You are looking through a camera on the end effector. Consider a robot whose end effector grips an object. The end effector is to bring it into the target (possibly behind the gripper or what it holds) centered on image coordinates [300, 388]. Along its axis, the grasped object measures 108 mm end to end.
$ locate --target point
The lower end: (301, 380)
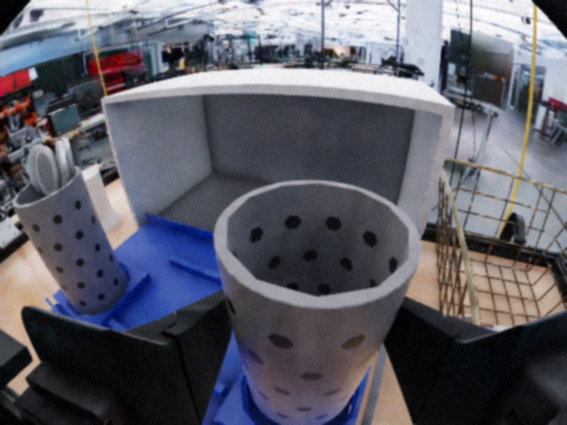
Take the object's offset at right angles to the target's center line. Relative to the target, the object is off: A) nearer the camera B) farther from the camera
B
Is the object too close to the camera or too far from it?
Too far
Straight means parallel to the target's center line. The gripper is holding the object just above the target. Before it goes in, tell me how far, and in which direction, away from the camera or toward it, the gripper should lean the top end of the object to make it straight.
2 degrees, toward the camera
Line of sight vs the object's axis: 22°
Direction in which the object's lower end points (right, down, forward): [0.00, 0.85, 0.53]
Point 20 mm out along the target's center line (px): (301, 376)
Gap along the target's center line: 2.6 mm
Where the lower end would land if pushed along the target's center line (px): (301, 382)
